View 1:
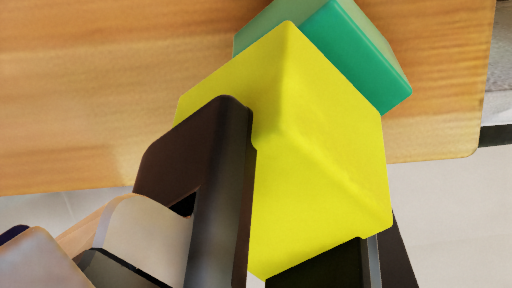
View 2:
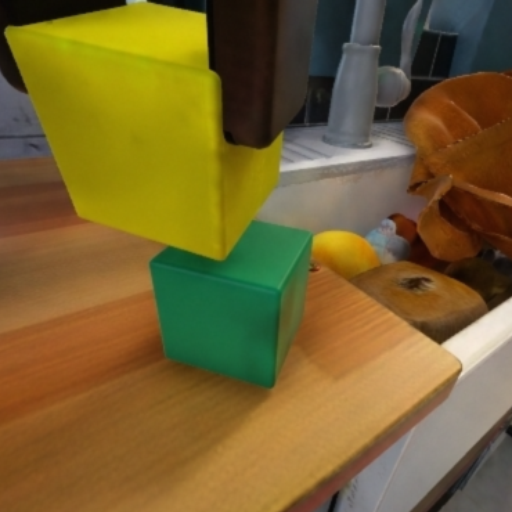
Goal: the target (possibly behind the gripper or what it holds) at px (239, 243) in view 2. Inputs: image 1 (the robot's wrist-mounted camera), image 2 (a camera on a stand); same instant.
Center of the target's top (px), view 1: (322, 90)
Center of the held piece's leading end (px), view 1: (279, 104)
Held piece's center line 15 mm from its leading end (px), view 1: (276, 157)
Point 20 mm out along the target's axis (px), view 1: (333, 138)
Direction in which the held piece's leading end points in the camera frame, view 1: [0.07, -0.69, 0.72]
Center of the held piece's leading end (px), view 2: (189, 199)
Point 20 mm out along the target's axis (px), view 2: (239, 155)
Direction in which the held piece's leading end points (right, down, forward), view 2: [-0.11, 0.69, 0.71]
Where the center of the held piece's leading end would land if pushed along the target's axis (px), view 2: (193, 247)
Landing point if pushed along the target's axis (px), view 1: (277, 80)
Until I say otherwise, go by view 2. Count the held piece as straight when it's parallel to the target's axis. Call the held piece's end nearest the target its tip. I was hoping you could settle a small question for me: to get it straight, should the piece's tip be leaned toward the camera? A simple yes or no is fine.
Yes
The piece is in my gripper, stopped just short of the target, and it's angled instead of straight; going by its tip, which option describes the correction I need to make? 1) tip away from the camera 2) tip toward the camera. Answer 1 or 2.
2
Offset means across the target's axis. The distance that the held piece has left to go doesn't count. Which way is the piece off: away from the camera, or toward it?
toward
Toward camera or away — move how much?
1.0 mm away from the camera.
